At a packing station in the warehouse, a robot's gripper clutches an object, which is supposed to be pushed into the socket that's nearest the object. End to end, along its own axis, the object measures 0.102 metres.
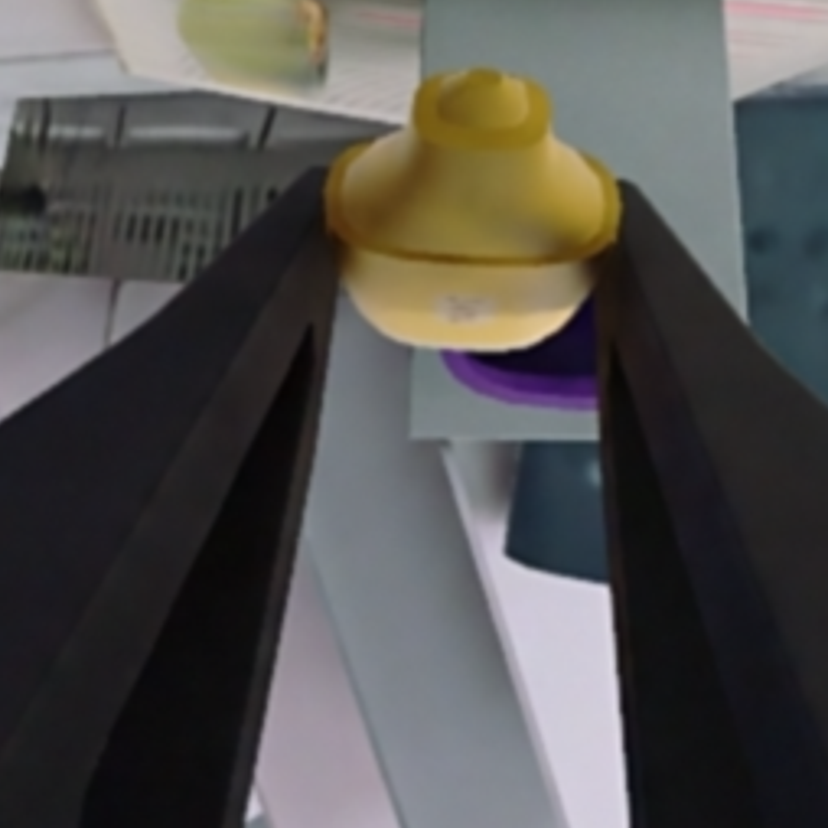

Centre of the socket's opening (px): (570, 330)
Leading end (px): (462, 304)
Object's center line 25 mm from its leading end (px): (465, 277)
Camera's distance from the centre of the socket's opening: 17.5 cm
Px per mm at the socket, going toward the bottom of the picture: 7.5
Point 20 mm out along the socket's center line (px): (589, 339)
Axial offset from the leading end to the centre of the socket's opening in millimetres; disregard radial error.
Can't tell exactly from nearly end-on: about 5 to 24 mm. A look from the side would help.
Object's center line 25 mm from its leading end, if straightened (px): (468, 312)
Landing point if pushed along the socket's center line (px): (460, 302)
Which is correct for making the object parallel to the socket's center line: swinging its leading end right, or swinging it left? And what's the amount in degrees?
Left, 1°
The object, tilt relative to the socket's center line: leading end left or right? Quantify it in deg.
Right, 1°
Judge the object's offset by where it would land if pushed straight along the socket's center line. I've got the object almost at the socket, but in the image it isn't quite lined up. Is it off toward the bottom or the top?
top
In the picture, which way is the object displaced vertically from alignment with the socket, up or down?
Up
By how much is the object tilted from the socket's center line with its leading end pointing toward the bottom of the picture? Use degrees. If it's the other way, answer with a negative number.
9
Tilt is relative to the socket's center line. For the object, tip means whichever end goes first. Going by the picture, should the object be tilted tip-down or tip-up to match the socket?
tip-up
